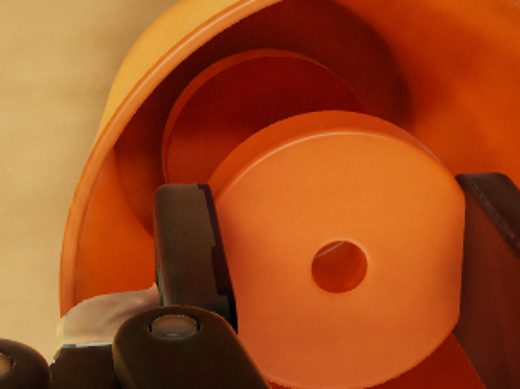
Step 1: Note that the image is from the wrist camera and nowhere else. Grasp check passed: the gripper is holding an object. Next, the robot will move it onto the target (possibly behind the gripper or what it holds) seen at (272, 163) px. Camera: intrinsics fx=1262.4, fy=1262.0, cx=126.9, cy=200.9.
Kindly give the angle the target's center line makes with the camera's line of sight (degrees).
17
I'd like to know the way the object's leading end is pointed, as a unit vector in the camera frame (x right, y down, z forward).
[-0.04, -0.32, 0.95]
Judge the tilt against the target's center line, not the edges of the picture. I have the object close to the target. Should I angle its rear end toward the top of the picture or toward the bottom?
Top
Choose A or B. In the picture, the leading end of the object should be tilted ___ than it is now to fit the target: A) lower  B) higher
A
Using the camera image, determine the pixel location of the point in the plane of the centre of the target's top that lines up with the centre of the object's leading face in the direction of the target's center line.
x=264, y=157
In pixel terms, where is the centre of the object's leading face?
x=324, y=239
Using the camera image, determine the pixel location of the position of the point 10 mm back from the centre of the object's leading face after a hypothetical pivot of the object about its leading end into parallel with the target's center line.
x=341, y=263
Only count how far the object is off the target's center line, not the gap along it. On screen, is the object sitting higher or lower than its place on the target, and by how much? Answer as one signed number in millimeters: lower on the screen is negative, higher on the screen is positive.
+1.0 mm
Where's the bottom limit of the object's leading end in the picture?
x=317, y=362
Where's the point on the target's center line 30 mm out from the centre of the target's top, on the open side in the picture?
x=308, y=211
